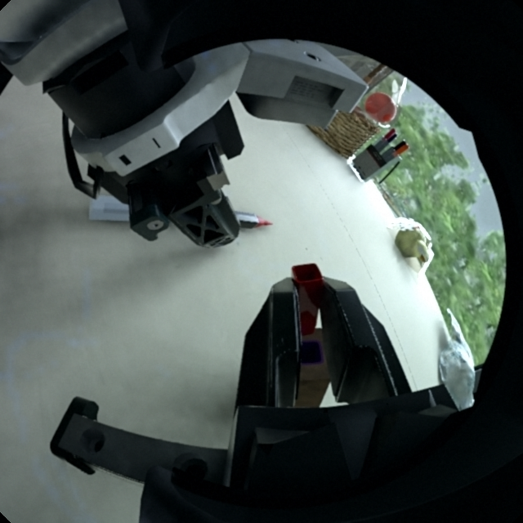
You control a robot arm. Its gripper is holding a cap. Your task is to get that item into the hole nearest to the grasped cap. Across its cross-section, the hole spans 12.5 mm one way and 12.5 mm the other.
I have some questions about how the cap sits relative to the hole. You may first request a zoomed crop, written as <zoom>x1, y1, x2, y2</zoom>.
<zoom>220, 240, 380, 400</zoom>
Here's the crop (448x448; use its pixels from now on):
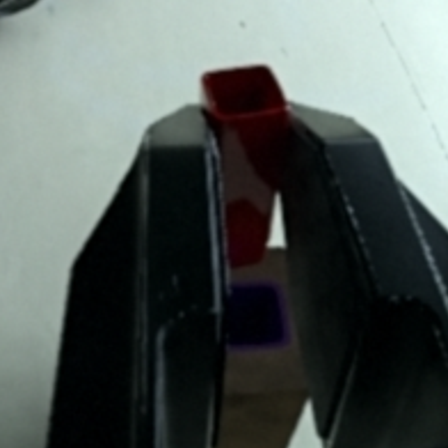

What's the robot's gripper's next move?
Tilt the cap's back end 4° away from the camera, pivoting on its leading end. Roll it 7° clockwise, as seen from its back end. Shift the cap 4.4 mm right and 9.0 mm toward the camera. Then guide it straight in.

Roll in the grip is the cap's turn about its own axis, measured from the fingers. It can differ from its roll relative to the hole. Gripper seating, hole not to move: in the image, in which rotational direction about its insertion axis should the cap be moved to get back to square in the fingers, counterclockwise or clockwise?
Clockwise

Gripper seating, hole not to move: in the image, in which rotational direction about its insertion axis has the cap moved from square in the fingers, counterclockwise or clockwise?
Counterclockwise
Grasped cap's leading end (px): (231, 247)
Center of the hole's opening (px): (245, 314)
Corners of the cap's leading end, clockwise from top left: (197, 229), (252, 220), (267, 264), (209, 275)
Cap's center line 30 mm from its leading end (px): (242, 117)
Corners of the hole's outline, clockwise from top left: (206, 287), (275, 284), (286, 342), (212, 346)
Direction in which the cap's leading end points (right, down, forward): [0.06, 0.80, 0.60]
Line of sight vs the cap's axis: 38°
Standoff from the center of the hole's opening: 6.7 mm
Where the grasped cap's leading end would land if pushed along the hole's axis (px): (227, 271)
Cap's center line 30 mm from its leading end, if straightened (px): (250, 109)
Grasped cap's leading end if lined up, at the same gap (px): (250, 291)
